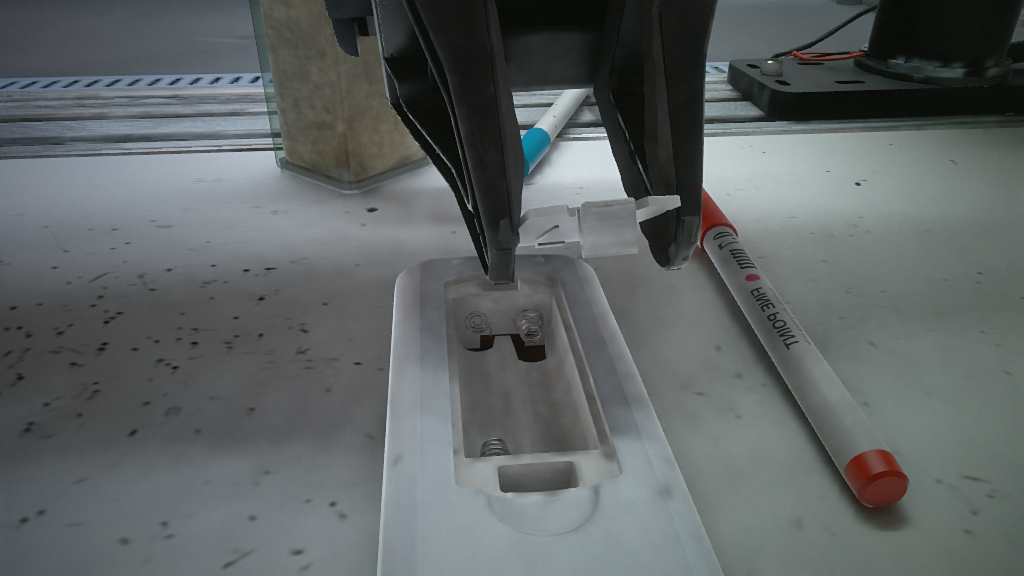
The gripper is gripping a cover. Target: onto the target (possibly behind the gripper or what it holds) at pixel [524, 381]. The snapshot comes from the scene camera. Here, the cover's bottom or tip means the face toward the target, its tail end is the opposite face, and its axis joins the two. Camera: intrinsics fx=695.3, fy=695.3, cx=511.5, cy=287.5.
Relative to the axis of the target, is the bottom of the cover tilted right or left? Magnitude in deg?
right, 8.6°
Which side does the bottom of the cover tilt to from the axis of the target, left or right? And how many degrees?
right, 8.6°
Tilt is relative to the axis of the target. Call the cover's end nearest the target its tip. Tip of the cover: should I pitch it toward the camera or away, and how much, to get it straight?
Away, 29.6°
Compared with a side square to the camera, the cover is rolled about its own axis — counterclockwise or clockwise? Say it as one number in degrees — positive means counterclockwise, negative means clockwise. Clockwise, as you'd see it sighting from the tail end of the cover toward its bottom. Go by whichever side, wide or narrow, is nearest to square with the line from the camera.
+14.4
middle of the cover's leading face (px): (610, 255)
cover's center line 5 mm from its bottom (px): (607, 224)
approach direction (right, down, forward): [-0.01, 0.87, 0.49]
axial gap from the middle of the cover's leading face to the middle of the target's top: 0.0251 m
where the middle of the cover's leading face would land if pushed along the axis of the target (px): (599, 381)
